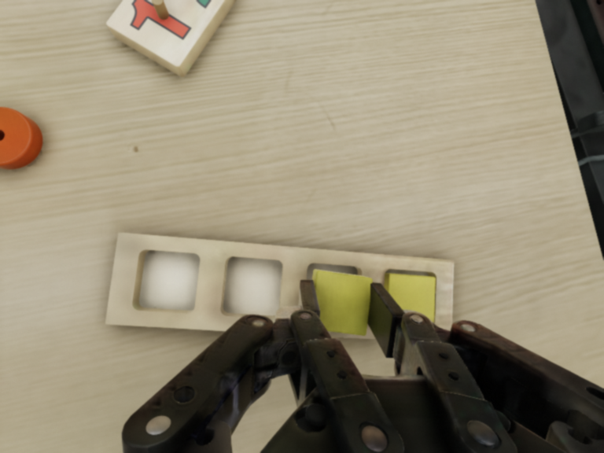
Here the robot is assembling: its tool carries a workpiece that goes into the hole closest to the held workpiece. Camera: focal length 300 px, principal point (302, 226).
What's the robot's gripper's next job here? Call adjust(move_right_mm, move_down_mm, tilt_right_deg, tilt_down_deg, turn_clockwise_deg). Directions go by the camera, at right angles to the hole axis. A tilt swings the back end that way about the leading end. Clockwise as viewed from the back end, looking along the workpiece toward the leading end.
adjust(1.7, -1.1, 1, 0, -3)
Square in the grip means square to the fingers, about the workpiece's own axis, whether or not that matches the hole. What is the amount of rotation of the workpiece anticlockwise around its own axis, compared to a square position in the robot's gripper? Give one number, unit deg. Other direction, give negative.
-6
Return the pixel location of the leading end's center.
(335, 298)
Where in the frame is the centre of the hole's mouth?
(333, 293)
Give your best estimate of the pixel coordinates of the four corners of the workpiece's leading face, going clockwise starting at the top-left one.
(313, 268), (364, 276), (357, 328), (305, 321)
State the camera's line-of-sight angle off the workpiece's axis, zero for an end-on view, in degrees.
14
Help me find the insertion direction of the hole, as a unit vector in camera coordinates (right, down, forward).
[-0.11, 0.09, 0.99]
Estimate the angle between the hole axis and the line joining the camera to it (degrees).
14
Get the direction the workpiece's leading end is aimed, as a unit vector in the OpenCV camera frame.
[-0.09, 0.09, 0.99]
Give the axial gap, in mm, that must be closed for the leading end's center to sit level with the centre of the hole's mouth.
Unclear from nearly end-on: probably 8 to 29 mm. A side view would help.
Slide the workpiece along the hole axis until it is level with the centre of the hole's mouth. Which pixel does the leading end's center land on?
(330, 295)
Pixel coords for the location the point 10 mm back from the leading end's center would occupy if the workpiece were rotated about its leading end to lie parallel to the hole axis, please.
(339, 301)
